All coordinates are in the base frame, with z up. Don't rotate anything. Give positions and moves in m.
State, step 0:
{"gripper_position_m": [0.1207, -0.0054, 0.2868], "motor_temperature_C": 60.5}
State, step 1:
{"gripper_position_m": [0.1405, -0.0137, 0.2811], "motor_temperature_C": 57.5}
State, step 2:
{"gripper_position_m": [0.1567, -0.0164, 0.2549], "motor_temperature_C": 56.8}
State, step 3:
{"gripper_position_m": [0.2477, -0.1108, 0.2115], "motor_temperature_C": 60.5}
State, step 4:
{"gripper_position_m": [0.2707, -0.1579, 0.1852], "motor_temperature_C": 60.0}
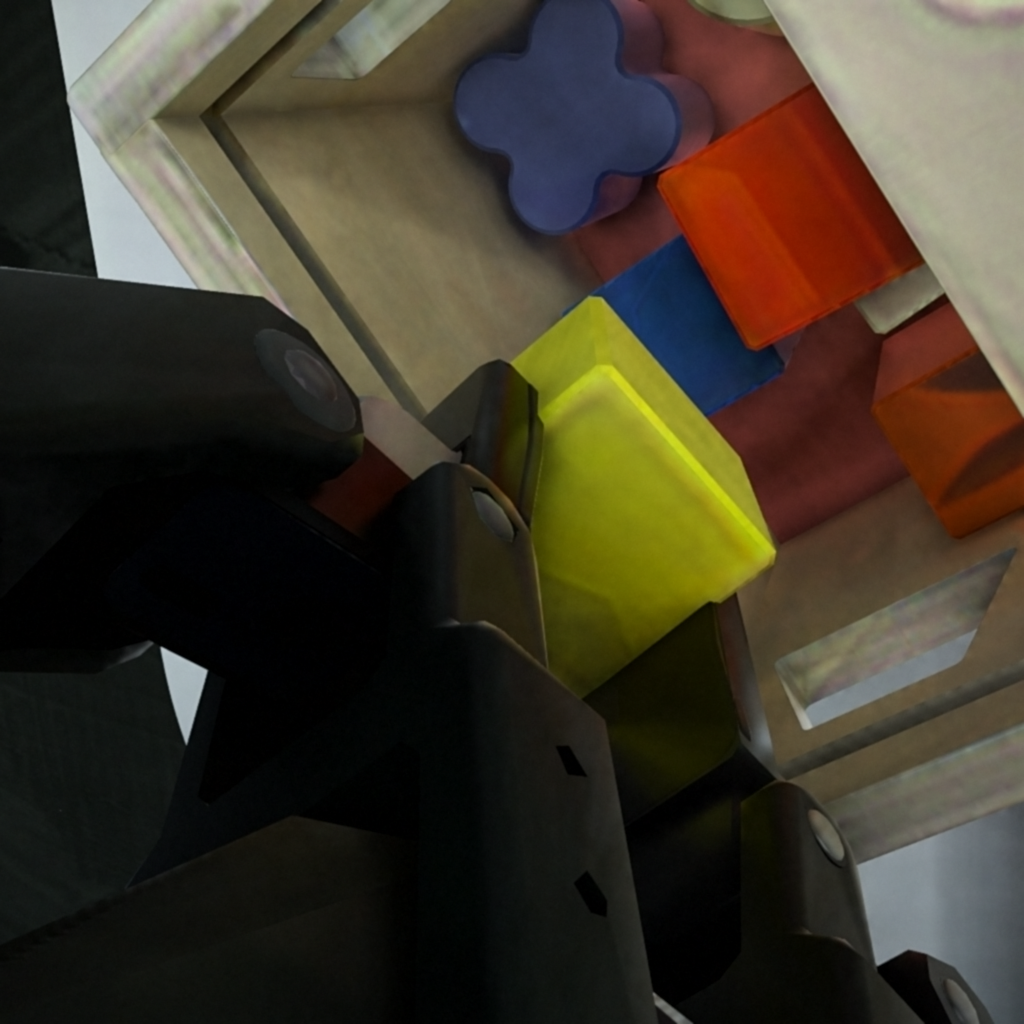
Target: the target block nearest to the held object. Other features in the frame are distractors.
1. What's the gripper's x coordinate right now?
0.2707
